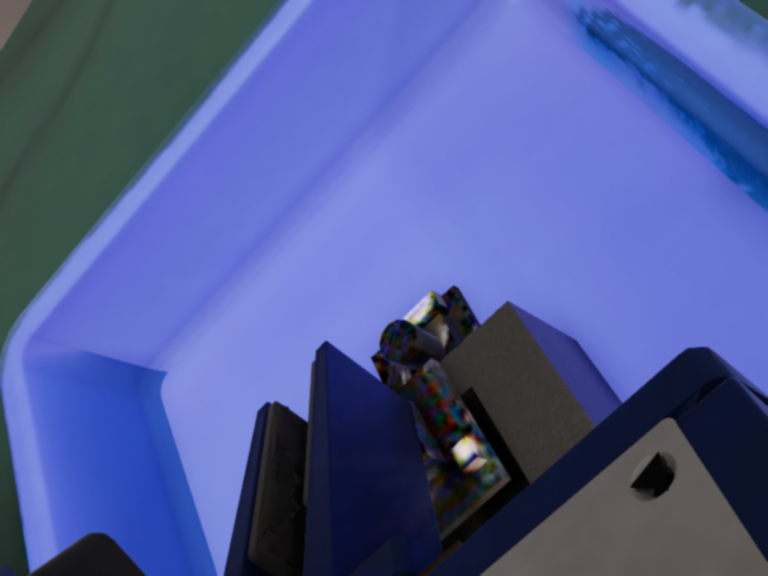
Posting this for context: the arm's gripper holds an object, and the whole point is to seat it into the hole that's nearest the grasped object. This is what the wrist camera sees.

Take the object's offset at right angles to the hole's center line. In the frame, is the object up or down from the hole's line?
It's up from the line in the frame.
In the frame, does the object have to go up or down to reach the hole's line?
It has to go down in the frame.
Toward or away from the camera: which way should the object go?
Toward the camera
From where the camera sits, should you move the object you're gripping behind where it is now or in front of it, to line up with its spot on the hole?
In front
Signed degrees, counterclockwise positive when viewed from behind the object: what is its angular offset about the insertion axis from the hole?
+2.4
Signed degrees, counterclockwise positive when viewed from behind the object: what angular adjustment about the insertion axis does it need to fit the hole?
-2.4
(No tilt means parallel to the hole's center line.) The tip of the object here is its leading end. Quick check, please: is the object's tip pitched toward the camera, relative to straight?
Yes
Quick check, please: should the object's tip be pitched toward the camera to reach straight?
No
